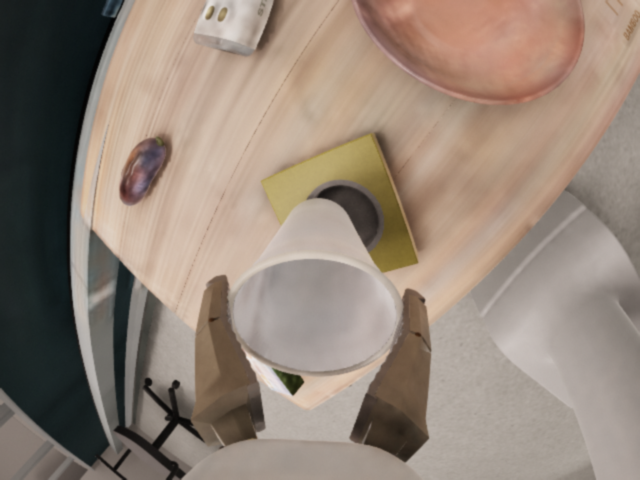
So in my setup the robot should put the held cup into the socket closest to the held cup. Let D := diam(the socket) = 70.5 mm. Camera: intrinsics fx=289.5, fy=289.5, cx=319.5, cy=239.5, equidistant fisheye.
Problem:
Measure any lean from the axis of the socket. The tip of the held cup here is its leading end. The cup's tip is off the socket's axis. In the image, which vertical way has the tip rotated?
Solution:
Up

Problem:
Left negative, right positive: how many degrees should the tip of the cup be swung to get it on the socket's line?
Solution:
15.3°

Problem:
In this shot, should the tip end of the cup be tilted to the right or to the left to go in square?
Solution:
It should be tilted to the right.

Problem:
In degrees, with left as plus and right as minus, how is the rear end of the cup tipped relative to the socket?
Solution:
-15.3°

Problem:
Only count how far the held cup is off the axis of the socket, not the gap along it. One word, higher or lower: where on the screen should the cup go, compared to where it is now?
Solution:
higher

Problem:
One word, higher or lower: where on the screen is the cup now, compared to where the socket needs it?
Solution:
lower

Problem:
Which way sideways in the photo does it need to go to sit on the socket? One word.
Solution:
right

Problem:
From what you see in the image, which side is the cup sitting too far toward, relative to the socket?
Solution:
The left

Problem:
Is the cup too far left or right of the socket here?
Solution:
left
